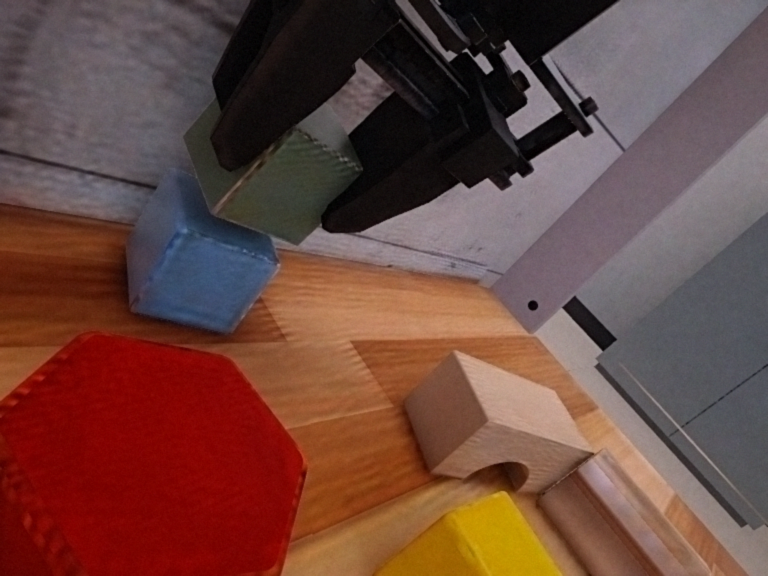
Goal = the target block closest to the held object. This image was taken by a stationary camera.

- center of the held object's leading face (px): (241, 193)
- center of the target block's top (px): (226, 214)
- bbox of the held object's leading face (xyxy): [179, 134, 298, 248]
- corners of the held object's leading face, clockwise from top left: (179, 134), (264, 175), (298, 248), (210, 216)
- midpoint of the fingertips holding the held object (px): (278, 169)
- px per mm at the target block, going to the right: 3.8
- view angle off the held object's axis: 65°
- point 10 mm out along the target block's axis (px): (245, 186)
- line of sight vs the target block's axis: 64°
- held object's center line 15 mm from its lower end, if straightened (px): (270, 149)
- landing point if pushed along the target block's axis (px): (227, 214)
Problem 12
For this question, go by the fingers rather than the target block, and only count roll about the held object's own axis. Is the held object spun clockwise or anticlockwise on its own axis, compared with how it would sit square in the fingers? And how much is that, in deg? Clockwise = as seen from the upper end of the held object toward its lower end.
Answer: 12° anticlockwise
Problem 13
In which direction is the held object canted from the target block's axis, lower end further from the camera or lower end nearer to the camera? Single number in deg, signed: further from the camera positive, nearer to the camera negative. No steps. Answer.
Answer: 1
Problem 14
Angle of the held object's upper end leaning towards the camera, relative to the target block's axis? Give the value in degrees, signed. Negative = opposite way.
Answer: 1
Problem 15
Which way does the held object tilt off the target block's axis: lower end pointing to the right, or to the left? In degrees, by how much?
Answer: 8° left
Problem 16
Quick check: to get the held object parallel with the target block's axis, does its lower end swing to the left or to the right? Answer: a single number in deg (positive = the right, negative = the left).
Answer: 8
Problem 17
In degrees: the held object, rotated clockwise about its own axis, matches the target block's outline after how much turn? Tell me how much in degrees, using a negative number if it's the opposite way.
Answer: 12
